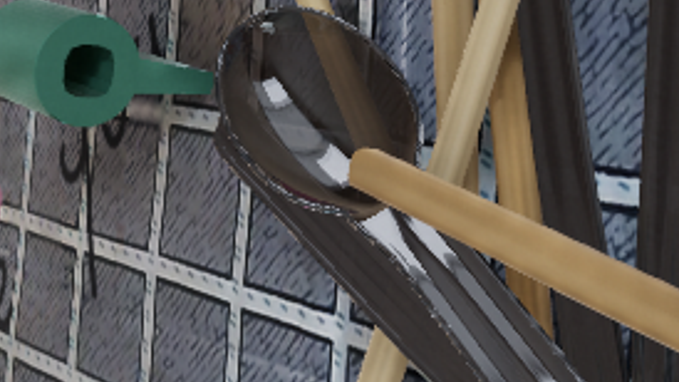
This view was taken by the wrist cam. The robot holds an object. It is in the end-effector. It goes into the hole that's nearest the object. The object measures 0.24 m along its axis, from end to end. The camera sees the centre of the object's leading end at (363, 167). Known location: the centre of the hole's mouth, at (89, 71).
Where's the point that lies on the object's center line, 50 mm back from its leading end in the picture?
(539, 252)
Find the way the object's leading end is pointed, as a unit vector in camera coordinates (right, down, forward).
[-0.57, -0.20, 0.80]
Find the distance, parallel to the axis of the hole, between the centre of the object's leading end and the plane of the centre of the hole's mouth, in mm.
110.2 mm
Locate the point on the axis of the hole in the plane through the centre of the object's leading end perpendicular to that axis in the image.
(351, 162)
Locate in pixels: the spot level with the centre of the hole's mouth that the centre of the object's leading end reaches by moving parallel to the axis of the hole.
(98, 75)
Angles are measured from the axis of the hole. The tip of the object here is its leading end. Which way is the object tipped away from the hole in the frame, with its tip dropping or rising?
rising
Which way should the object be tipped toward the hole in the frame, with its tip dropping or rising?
dropping
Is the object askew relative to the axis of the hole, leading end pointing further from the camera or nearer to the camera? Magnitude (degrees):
Further, 1°
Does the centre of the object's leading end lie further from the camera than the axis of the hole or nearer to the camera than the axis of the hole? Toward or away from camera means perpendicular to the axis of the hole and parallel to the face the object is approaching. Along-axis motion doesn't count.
Further
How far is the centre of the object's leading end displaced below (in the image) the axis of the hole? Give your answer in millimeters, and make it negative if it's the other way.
0.1
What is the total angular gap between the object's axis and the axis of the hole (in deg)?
4°
